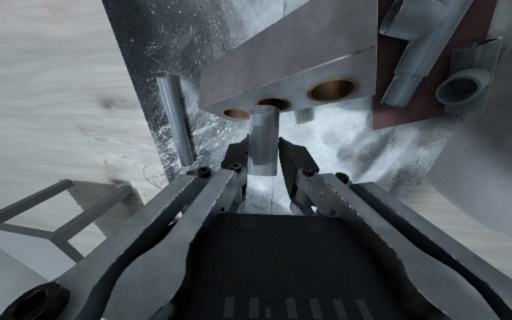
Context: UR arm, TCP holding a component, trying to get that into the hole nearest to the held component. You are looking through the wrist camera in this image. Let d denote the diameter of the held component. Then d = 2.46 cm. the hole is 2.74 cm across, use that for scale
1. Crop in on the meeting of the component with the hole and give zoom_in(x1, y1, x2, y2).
zoom_in(210, 50, 360, 200)
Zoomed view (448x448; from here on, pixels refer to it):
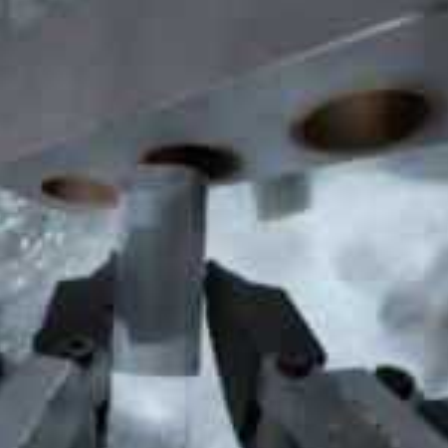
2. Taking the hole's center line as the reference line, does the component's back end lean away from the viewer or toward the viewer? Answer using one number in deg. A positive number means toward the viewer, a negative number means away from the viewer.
-3
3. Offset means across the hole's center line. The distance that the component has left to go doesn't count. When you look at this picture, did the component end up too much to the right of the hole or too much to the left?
left
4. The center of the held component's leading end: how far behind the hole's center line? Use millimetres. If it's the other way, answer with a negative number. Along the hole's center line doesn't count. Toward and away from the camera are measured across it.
-10
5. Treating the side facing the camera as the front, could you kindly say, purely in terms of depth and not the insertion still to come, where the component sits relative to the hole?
In front of it
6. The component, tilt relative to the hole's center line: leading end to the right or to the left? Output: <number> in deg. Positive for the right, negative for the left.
-1
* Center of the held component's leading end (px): [163, 180]
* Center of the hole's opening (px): [188, 165]
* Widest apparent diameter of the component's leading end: 89 px
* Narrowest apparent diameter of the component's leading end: 30 px
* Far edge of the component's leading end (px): [164, 194]
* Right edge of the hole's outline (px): [234, 167]
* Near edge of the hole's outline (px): [191, 144]
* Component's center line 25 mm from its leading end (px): [160, 270]
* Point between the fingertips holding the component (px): [159, 263]
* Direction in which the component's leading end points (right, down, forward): [0.04, -1.00, 0.00]
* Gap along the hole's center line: 9 mm
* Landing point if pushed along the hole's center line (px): [166, 149]
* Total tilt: 3 deg
